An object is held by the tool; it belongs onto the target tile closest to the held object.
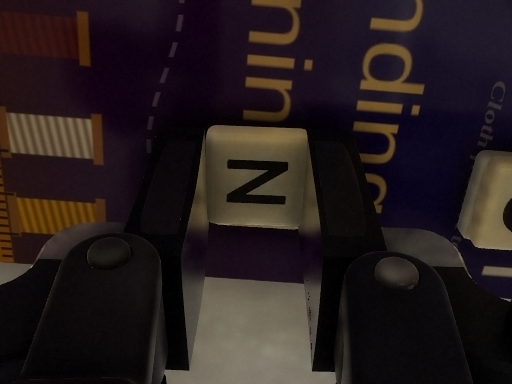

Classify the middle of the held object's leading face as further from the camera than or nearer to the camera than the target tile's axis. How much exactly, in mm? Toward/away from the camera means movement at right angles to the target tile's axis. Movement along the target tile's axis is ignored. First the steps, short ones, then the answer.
Leading end at (256, 172), target tile at (259, 188)
Gap along the axis ≈ 2.7 mm
Pushed straight on, it lands at (256, 166)
Its miss has a component of 21.4 px nearer to the camera
Scale that way ≈ 4.52 px/mm
Offset = 21.4 / 4.52 = 4.7 mm
Final answer: 4.7 mm nearer
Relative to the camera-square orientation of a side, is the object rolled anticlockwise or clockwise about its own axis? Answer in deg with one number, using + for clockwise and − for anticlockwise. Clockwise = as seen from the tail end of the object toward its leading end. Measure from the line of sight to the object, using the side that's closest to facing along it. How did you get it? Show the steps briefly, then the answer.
Across its leading end, its midline runs from (206, 170) to (306, 174)
Square to the camera, that would run from (206, 172) to (306, 173)
So it's rolled about 2° clockwise
Final answer: 2
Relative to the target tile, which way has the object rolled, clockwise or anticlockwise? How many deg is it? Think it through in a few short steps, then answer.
Across its leading end, its midline runs from (206, 170) to (306, 174)
Matched to the target tile, that would run from (206, 169) to (306, 176)
So it's rolled about 2° anticlockwise
Final answer: 2 degrees anticlockwise
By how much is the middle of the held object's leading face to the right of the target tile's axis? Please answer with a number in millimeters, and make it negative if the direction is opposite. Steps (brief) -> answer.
Leading end at (256, 172), target tile at (259, 188)
Gap along the axis ≈ 2.7 mm
Pushed straight on, it lands at (256, 166)
Its miss has a component of 2.8 px to the left
Scale that way ≈ 5.03 px/mm
Offset = 2.8 / 5.03 = 0.6 mm
Final answer: -0.6
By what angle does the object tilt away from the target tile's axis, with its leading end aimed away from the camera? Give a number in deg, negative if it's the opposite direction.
0
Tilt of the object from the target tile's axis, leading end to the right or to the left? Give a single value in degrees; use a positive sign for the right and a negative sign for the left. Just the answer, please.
0
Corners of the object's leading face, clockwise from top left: (207, 123), (310, 128), (302, 217), (206, 213)
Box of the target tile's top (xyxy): [209, 140, 313, 232]
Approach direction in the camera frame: [0.00, -0.46, 0.89]
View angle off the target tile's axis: 27 degrees
